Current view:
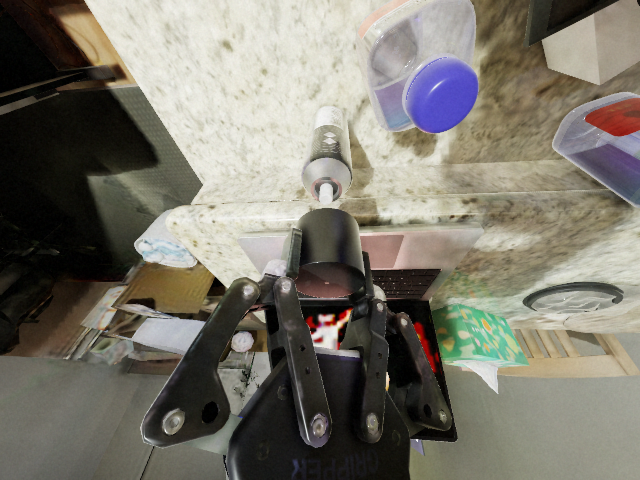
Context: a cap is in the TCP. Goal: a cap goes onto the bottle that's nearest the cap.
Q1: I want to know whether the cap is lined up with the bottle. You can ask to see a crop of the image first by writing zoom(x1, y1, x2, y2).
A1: zoom(270, 180, 400, 310)
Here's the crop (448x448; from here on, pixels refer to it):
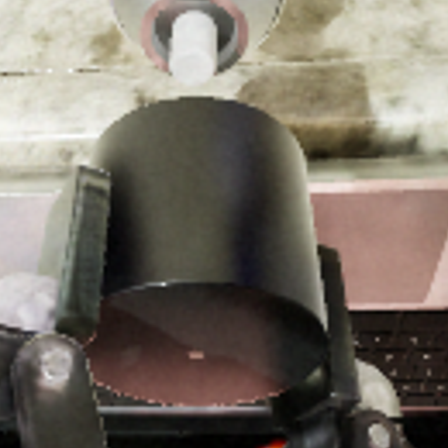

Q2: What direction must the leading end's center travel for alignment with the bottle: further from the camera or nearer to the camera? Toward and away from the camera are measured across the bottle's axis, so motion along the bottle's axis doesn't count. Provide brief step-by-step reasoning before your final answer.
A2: Leading end at (196, 177), bottle at (192, 70)
Gap along the axis ≈ 30.8 mm
Pushed straight on, it lands at (198, 90)
Its miss has a component of 19.6 px further from the camera
Scale that way ≈ 2.92 px/mm
Offset = 19.6 / 2.92 = 6.7 mm
=> nearer

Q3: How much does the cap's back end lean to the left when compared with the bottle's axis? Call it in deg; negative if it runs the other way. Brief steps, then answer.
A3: Leading end at (196, 177)
30 mm back along its center line: (196, 283)
If it were straight, that would be at (192, 283)
The difference has a component of 3.7 px to the right
At about 4.74 px/mm, that's 3.7 / 4.74 = 0.8 mm
Its back end leans asin(0.8 / 30) = 2° that way, so its leading end points to the left
=> -2

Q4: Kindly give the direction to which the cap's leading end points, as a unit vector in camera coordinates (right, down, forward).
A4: [0.02, -0.77, 0.63]
